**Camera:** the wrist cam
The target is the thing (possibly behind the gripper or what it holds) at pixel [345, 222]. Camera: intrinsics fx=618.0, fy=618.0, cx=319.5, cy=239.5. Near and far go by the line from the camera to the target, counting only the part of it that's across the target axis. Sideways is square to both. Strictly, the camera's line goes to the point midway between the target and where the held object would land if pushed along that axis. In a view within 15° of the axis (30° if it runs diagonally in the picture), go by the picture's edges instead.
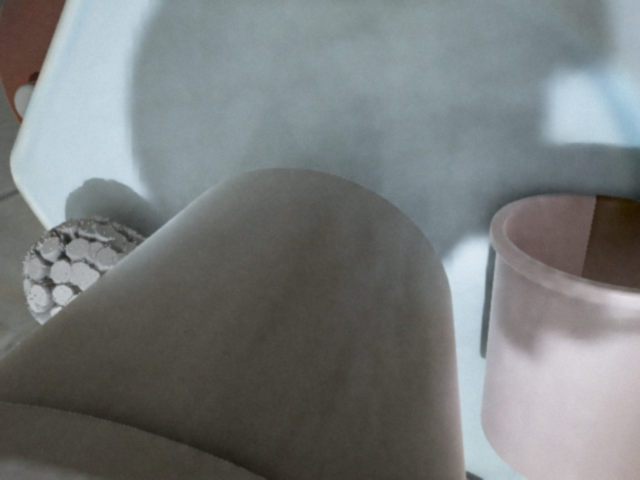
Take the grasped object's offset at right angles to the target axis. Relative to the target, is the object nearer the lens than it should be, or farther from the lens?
Farther
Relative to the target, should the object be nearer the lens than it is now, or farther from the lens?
Nearer
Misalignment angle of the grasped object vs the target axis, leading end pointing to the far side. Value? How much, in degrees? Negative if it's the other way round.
-7
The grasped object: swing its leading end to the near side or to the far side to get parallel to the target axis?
Far side
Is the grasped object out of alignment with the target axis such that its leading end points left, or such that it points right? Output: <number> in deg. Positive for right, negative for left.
-4
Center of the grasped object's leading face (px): (304, 299)
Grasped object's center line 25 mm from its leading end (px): (289, 333)
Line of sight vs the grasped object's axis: 39 deg
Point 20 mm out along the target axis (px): (337, 234)
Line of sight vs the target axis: 24 deg
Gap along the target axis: 83 mm
